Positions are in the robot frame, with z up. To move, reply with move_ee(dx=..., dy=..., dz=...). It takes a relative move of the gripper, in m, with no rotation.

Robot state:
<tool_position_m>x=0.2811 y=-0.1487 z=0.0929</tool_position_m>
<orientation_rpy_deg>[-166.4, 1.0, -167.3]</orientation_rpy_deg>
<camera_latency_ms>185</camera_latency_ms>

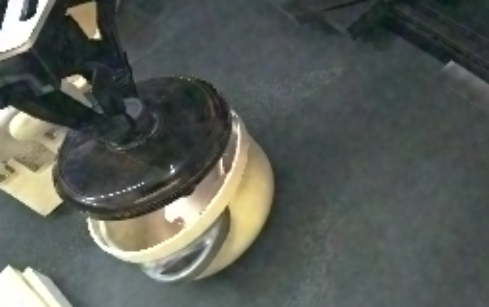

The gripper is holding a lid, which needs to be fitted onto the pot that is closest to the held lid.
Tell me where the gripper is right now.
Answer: x=0.2811 y=-0.1487 z=0.0929

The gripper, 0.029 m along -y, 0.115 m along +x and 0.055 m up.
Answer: move_ee(dx=0.1150, dy=-0.0290, dz=0.0550)
